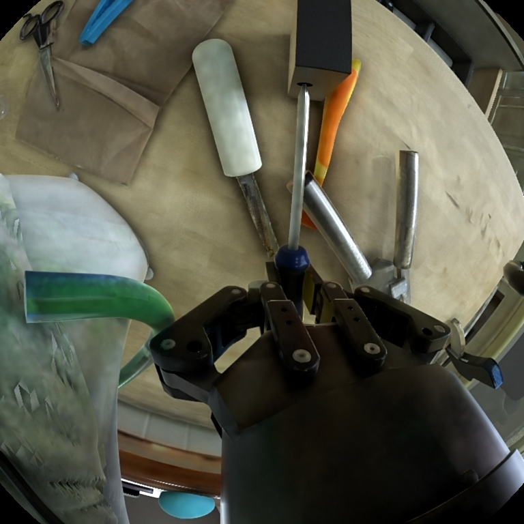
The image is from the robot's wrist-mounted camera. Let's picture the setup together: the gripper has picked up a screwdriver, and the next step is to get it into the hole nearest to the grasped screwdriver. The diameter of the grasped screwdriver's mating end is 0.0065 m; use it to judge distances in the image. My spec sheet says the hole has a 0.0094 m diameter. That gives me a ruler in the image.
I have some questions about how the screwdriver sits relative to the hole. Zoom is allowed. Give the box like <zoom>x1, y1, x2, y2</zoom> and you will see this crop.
<zoom>260, 50, 360, 150</zoom>
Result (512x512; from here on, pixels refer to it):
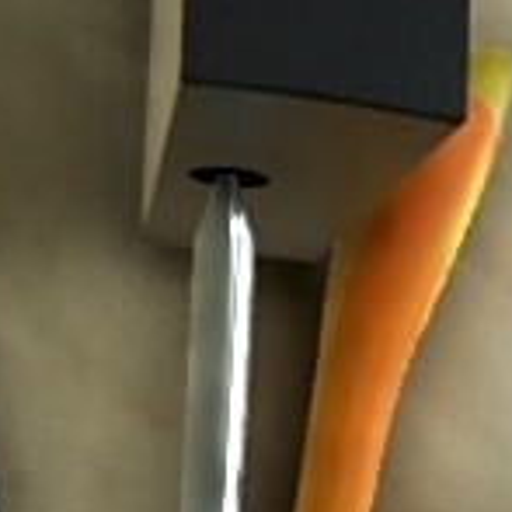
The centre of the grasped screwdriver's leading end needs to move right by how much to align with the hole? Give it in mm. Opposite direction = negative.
0.3
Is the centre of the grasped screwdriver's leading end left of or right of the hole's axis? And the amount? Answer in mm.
0.3 mm left
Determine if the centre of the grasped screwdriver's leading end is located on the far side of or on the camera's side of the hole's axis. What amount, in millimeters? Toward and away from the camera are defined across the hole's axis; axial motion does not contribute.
9.5 mm to the camera's side
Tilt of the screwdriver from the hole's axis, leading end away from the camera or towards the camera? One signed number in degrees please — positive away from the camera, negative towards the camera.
-1
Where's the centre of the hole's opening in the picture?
[229, 177]
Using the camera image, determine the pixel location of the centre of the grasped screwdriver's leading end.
[227, 175]
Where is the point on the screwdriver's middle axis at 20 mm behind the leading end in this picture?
[220, 345]
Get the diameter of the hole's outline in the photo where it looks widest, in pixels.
83
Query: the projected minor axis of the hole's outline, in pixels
20
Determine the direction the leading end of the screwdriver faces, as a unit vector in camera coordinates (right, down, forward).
[0.03, -0.88, -0.47]
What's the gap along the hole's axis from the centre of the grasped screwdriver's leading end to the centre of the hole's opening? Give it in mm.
2.5 mm
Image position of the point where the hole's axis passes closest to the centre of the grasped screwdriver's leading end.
[228, 196]
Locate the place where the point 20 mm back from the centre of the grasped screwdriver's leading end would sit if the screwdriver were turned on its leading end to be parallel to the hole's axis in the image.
[217, 344]
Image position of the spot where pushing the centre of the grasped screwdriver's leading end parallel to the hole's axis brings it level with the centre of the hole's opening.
[228, 155]
